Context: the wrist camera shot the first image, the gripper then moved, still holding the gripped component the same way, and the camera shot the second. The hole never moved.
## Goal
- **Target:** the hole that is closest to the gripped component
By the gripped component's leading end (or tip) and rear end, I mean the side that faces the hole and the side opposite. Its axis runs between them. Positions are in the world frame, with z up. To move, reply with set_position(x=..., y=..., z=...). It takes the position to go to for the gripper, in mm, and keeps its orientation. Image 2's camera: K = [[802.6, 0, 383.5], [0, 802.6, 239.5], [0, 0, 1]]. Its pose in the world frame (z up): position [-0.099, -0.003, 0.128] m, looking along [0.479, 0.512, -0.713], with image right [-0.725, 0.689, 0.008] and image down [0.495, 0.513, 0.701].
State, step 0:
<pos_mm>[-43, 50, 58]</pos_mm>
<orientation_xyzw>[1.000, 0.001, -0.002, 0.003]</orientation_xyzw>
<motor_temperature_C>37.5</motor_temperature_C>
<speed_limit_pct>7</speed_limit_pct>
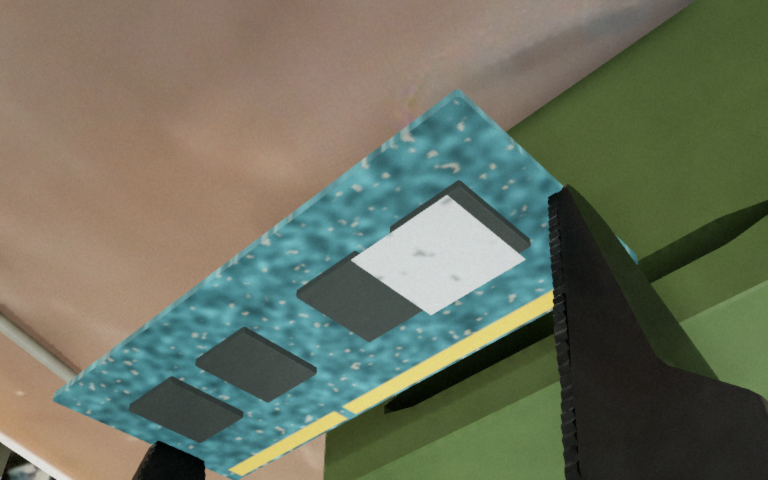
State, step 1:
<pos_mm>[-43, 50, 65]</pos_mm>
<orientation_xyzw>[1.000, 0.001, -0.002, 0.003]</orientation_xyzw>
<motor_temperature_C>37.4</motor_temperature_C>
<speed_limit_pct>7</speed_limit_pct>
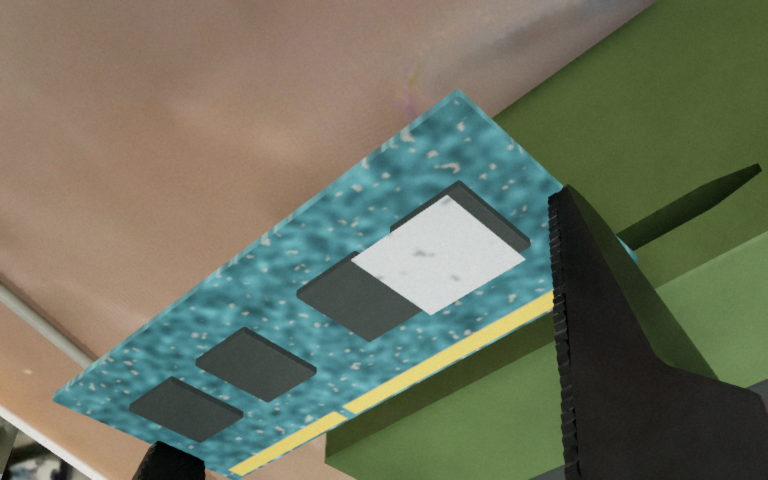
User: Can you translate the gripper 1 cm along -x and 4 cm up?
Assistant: set_position(x=-53, y=50, z=105)
